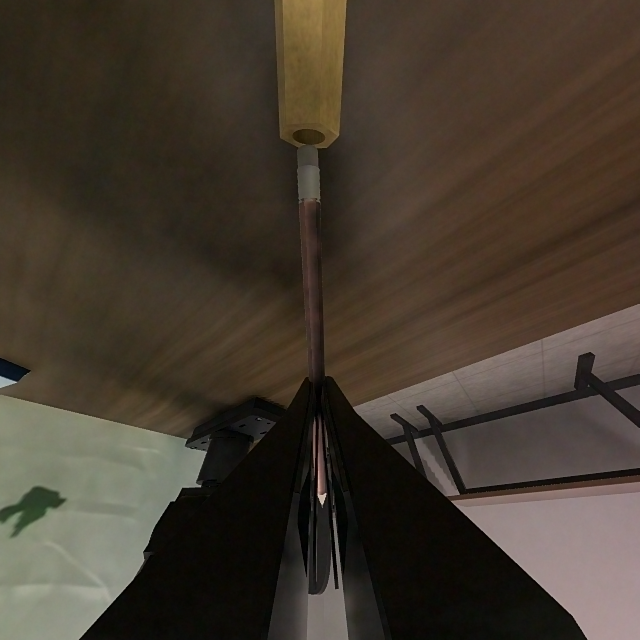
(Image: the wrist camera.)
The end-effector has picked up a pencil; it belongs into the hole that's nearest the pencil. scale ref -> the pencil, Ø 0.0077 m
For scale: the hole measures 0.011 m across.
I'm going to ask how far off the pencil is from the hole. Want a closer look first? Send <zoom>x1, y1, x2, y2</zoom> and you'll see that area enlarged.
<zoom>200, 50, 400, 250</zoom>
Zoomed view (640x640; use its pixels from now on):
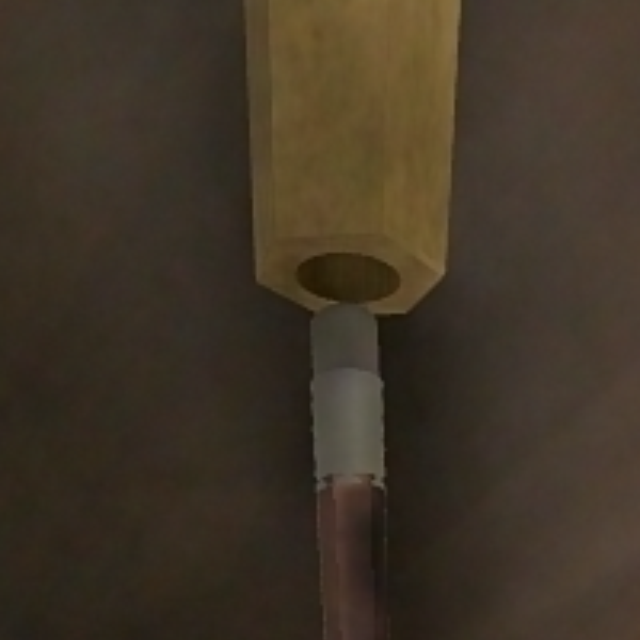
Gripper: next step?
Swing the pencil's rear end 3° left and 5° to the far side, pivoting on its leading end. Shift the pencil 3.0 mm to the far side. Then guide it straight in.
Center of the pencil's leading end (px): (343, 315)
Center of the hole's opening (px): (348, 279)
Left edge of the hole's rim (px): (295, 276)
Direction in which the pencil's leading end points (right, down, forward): [-0.03, -0.95, -0.31]
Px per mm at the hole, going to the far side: 4.5
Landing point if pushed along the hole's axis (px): (343, 265)
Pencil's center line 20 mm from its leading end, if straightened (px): (342, 535)
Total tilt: 6°
